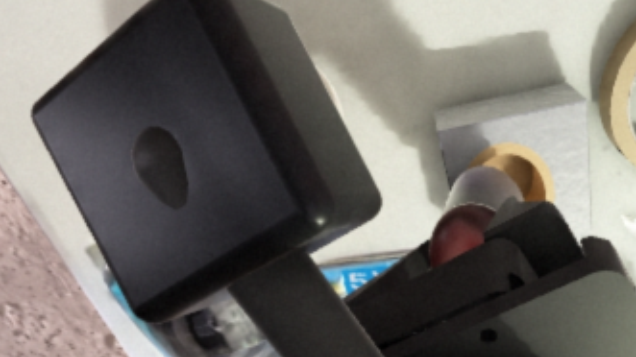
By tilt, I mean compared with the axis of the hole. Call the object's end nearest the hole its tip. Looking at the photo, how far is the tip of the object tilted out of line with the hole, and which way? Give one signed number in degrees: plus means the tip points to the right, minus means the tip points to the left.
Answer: 8°

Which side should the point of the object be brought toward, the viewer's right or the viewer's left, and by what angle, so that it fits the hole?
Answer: The viewer's left, 8°

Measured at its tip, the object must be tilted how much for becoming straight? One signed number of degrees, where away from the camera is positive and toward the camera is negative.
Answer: -14°

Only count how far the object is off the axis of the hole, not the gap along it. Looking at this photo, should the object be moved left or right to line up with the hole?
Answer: It should be moved right.

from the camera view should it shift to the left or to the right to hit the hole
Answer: to the right

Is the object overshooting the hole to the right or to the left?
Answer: left
